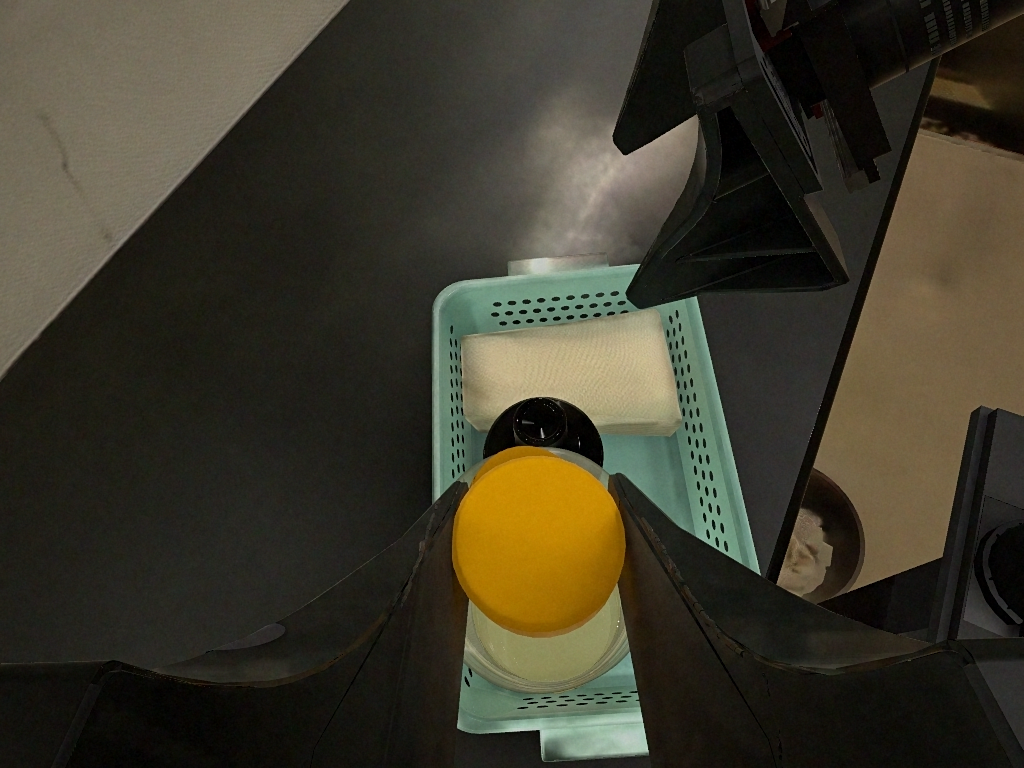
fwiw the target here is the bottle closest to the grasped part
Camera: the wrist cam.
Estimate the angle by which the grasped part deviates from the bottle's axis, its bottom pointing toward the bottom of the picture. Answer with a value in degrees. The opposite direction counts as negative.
-1

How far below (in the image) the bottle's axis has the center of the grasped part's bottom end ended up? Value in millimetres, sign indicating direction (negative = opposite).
+17

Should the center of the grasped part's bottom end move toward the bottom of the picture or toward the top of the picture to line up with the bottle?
up

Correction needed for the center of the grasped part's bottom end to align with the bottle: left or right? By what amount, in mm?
left, 4 mm

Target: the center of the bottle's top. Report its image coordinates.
(524, 496)

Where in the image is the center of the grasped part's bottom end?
(539, 552)

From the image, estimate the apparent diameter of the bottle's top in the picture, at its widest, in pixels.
111 px

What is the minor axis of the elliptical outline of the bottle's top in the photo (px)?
107 px

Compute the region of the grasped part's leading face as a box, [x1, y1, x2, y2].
[461, 476, 618, 637]

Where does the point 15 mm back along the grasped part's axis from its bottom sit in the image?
(536, 537)

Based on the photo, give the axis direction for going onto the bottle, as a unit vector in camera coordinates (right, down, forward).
[0.07, 0.44, 0.89]

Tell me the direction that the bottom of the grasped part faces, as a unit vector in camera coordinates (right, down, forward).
[0.07, 0.44, 0.90]

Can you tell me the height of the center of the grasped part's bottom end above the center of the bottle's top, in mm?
18 mm

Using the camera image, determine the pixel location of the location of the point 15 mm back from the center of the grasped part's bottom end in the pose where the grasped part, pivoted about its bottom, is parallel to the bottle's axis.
(536, 536)

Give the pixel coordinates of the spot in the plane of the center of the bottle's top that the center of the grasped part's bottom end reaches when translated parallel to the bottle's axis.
(542, 568)
